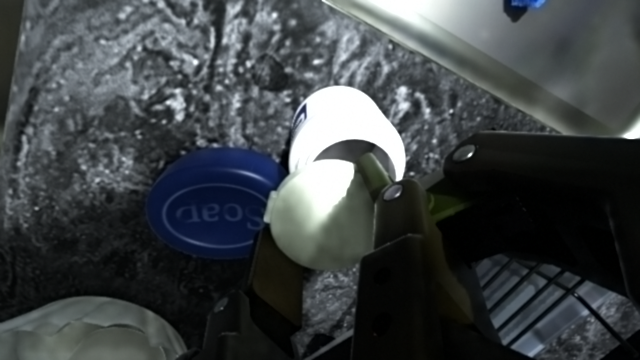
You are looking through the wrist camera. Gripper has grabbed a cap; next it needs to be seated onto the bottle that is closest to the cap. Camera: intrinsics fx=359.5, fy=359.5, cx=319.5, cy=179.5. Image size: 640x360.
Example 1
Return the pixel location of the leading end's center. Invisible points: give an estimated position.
(328, 212)
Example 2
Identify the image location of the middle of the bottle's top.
(351, 181)
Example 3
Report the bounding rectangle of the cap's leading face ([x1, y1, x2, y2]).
[271, 159, 385, 259]
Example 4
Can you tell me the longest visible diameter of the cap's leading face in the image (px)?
114 px
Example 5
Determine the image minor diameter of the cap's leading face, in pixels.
99 px
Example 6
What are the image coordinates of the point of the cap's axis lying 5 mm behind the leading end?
(329, 219)
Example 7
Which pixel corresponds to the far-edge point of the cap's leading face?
(339, 257)
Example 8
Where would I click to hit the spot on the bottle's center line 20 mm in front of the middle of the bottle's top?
(359, 207)
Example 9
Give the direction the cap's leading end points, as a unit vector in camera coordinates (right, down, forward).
[-0.05, -0.42, 0.90]
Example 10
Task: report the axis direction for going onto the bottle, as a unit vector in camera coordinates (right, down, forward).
[-0.05, -0.42, 0.91]
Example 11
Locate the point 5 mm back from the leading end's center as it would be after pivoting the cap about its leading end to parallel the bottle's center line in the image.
(329, 219)
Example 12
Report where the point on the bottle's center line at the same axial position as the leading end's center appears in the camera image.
(353, 186)
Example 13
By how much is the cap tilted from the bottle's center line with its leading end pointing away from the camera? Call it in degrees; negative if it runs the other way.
0
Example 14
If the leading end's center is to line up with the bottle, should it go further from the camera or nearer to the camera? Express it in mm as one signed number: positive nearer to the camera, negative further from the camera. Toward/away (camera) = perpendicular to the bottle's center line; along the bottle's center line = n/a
+8.7
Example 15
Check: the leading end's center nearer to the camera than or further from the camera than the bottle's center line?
further
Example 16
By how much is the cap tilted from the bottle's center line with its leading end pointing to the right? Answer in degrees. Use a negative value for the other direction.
0
